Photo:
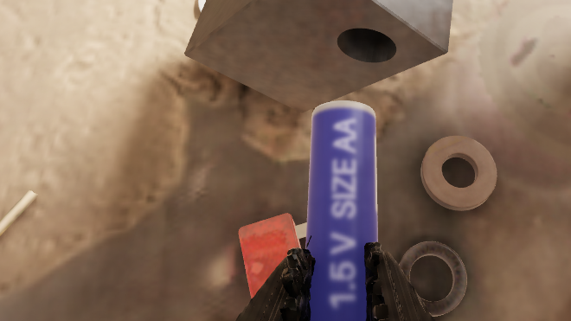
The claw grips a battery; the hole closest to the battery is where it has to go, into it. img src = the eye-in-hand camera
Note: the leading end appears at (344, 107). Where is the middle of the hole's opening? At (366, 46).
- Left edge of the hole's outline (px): (337, 40)
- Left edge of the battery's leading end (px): (315, 106)
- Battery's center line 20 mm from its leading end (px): (342, 190)
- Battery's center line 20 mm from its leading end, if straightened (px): (327, 188)
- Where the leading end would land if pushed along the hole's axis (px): (358, 40)
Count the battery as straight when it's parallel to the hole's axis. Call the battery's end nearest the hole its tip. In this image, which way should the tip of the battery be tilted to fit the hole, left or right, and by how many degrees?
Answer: Right, 9.9 degrees
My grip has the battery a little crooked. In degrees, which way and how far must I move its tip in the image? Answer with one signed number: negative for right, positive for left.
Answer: -9.9°
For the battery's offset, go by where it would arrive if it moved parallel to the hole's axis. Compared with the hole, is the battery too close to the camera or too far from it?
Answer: Too close
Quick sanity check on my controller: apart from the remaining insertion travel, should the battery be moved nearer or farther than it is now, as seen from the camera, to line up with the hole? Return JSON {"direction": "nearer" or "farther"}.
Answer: {"direction": "farther"}
